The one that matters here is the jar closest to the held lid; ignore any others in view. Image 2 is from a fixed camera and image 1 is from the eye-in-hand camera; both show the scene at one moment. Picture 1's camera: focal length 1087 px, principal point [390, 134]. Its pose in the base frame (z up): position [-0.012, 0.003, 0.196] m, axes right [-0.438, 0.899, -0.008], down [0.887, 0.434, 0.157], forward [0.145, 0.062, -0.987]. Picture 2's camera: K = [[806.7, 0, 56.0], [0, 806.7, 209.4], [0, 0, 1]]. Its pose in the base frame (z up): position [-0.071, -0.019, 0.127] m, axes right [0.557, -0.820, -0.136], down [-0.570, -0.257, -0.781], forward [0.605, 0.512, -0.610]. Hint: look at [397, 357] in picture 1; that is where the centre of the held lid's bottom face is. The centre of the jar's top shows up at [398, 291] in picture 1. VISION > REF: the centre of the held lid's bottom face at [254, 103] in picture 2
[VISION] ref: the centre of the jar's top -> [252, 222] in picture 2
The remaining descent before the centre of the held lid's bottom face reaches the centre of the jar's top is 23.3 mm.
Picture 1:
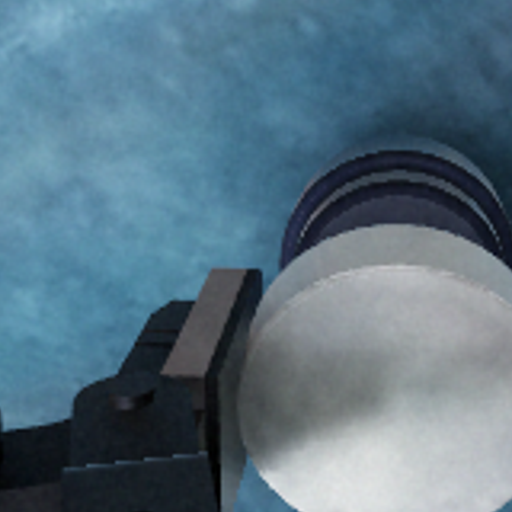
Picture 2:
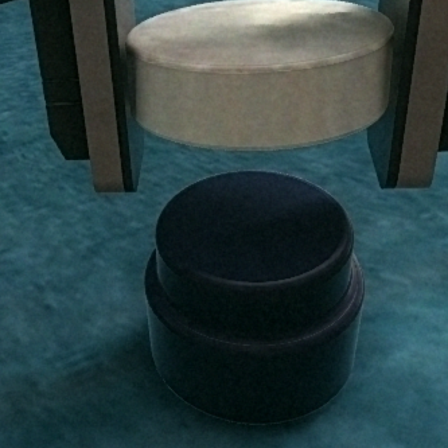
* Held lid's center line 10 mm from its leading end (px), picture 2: [254, 42]
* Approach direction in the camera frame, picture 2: [0.14, 0.78, 0.61]
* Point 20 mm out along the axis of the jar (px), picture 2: [253, 127]
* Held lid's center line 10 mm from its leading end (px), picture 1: [396, 400]
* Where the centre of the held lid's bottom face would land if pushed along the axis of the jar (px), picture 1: [397, 303]

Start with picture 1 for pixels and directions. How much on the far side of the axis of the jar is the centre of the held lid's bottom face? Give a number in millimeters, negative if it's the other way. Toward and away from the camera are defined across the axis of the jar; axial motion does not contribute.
2.0

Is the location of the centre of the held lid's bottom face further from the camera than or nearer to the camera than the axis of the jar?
Further

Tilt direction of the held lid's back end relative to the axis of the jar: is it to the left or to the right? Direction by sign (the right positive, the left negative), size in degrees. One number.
0

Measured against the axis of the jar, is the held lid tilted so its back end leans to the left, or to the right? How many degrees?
0 deg
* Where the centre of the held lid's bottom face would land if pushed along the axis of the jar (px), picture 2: [252, 215]

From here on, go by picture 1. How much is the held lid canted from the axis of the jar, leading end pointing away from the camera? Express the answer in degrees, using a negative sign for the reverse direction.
-11
